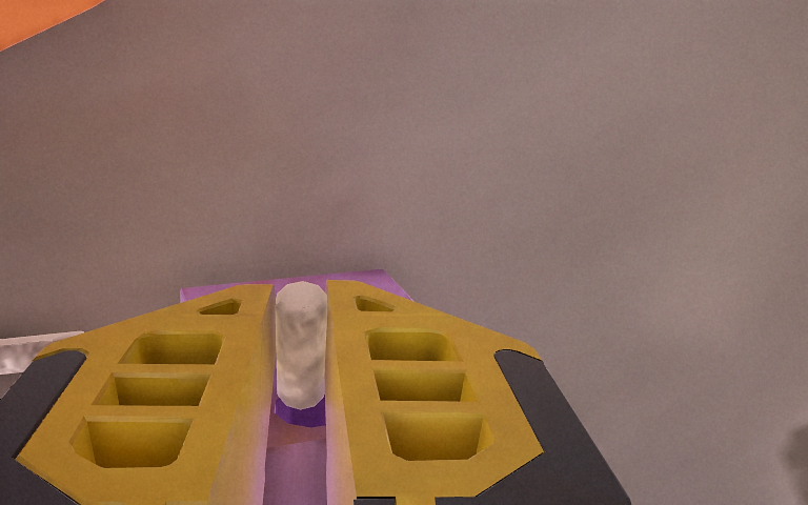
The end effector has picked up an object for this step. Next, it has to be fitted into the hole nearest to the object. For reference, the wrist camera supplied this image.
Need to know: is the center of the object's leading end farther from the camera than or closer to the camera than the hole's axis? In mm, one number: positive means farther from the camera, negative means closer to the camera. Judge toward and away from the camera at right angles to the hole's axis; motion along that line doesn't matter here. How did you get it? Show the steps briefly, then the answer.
Leading end at (301, 393), hole at (311, 407)
Gap along the axis ≈ 2.2 mm
Pushed straight in, it lands at (301, 405)
Its miss has a component of 1.3 px farther from the camera
Scale that way ≈ 3.1 px/mm
Offset = 1.3 / 3.1 = 0.4 mm
Answer: 0.4
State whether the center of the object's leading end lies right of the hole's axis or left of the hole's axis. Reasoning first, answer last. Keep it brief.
Leading end at (301, 393), hole at (311, 407)
Gap along the axis ≈ 2.2 mm
Pushed straight in, it lands at (301, 405)
Its miss has a component of 10.7 px left
Scale that way ≈ 6.16 px/mm
Offset = 10.7 / 6.16 = 1.7 mm
Answer: left
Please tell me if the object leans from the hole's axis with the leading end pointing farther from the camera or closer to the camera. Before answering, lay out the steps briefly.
If it were straight, the object would be seen about 61° from end-on
It's seen about 38° from end-on
Its rear end leans 61 - 38 = 23° closer to the camera, so its leading end points farther from the camera
Answer: farther
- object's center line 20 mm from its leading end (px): (301, 309)
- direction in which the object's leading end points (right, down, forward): [-0.08, 0.72, 0.69]
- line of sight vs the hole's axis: 60°
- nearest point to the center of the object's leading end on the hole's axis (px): (312, 395)
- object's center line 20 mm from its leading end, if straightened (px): (303, 279)
